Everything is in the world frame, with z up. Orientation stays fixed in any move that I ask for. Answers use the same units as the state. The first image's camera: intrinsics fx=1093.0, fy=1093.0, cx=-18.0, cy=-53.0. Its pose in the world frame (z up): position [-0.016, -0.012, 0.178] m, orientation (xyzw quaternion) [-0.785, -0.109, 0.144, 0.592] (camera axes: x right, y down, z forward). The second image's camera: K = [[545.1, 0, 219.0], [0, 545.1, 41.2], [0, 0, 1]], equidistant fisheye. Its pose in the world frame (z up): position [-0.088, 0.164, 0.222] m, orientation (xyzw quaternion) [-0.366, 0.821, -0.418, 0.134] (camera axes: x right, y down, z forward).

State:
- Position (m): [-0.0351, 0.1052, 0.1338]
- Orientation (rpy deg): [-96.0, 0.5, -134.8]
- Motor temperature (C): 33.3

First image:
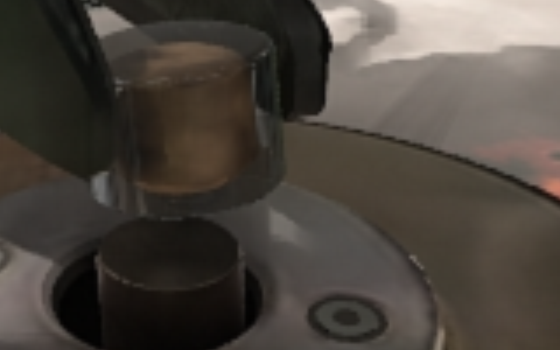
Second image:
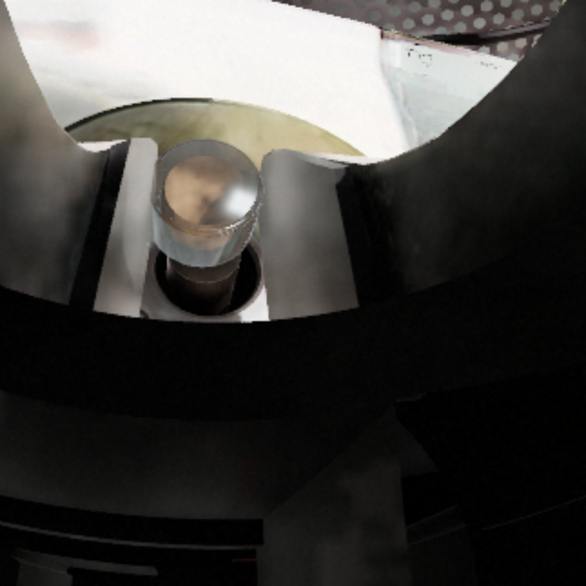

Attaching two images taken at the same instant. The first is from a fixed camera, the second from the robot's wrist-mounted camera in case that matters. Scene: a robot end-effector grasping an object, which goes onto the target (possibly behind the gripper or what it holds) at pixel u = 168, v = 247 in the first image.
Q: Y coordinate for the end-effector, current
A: 0.1052
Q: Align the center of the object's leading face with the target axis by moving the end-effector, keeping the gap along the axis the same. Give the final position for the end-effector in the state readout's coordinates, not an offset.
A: [-0.0378, 0.1056, 0.1338]
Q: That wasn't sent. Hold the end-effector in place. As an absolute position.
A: [-0.0351, 0.1052, 0.1338]
